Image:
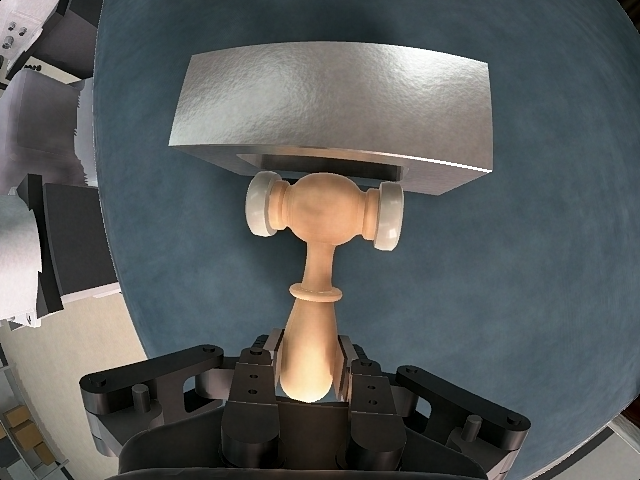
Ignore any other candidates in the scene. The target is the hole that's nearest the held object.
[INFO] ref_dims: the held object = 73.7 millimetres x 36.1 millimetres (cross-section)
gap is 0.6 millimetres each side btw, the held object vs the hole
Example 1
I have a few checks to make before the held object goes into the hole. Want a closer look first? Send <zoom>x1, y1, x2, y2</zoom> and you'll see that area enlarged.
<zoom>160, 60, 510, 410</zoom>
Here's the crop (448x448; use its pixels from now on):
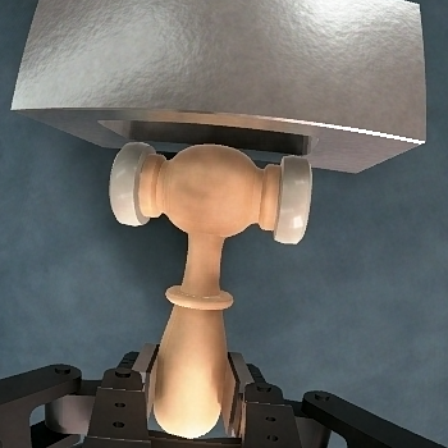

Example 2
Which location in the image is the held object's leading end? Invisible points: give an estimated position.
[216, 145]

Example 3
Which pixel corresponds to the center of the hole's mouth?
[208, 136]

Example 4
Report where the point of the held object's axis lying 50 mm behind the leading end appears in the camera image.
[201, 272]

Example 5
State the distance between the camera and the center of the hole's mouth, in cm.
12.7 cm

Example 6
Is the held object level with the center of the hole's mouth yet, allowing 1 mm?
yes

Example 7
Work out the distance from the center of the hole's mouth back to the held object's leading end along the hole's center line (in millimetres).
0.6 mm

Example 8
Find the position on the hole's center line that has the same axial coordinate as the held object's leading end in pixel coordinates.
[208, 138]

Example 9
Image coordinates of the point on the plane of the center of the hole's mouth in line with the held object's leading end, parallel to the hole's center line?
[216, 144]

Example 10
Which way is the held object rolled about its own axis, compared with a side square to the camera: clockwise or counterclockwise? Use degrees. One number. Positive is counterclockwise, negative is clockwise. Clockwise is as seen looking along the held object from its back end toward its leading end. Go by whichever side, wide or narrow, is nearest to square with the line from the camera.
7

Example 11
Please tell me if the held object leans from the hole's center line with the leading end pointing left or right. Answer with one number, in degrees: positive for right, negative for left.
0

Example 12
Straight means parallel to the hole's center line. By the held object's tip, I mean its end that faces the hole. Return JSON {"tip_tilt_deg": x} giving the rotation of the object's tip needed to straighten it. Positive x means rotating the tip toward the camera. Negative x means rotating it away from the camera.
{"tip_tilt_deg": 3}

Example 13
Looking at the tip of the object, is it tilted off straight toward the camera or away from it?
Away

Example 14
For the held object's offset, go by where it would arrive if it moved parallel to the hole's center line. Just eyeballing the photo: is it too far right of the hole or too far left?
It's too far right.

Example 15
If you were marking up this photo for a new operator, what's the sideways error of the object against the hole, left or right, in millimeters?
Right, 3.1 mm

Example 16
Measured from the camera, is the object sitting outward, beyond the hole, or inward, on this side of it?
Outward

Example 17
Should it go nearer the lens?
Yes
